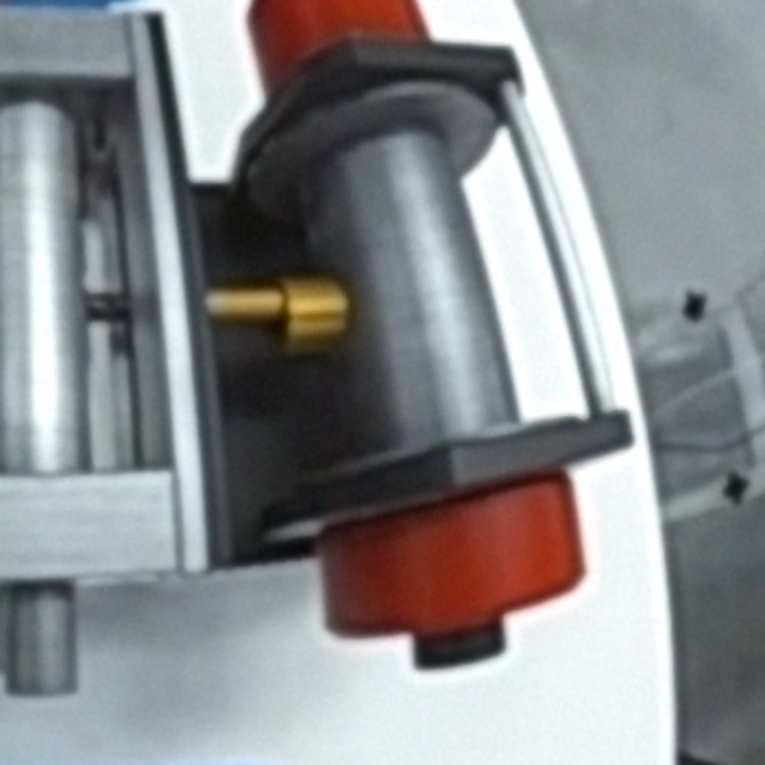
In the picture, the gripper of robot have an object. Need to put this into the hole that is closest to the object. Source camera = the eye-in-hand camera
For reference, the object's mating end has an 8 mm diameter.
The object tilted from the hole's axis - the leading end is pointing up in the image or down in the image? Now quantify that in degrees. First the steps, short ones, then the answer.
Leading end at [278, 303]
30 mm back along its center line: [173, 307]
If it were straight, that would be at [171, 307]
The difference has a component of 0.3 px up in the image
At about 3.85 px/mm, that's 0.3 / 3.85 = 0.1 mm
Its rear end leans asin(0.1 / 30) = 0° that way
Final answer: 0 degrees
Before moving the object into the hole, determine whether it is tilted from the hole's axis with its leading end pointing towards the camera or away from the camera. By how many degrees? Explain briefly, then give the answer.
Leading end at [278, 303]
30 mm back along its center line: [173, 307]
If it were straight, that would be at [171, 307]
The difference has a component of 1.6 px towards the camera
At about 0.99 px/mm, that's 1.6 / 0.99 = 1.6 mm
Its rear end leans asin(1.6 / 30) = 3° that way, so its leading end points away from the camera
Final answer: 3 degrees away
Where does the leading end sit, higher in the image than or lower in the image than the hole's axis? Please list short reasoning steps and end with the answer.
Leading end at [278, 303], hole at [276, 317]
Gap along the axis ≈ 1.0 mm
Pushed straight in, it lands at [281, 303]
Its miss has a component of 13.1 px up in the image
Scale that way ≈ 3.68 px/mm
Offset = 13.1 / 3.68 = 3.6 mm
Final answer: Higher
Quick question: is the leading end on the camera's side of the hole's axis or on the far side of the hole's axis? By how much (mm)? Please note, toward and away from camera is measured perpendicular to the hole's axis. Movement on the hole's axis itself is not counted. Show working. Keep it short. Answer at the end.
Leading end at [278, 303], hole at [276, 317]
Gap along the axis ≈ 1.0 mm
Pushed straight in, it lands at [281, 303]
Its miss has a component of 6.0 px towards the camera
Scale that way ≈ 1.38 px/mm
Offset = 6.0 / 1.38 = 4.3 mm
Final answer: 4.3 mm to the camera's side
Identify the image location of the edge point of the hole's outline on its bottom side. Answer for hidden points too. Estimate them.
[276, 334]
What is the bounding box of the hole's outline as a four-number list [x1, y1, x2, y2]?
[269, 300, 282, 334]
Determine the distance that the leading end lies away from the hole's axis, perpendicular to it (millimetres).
5.6
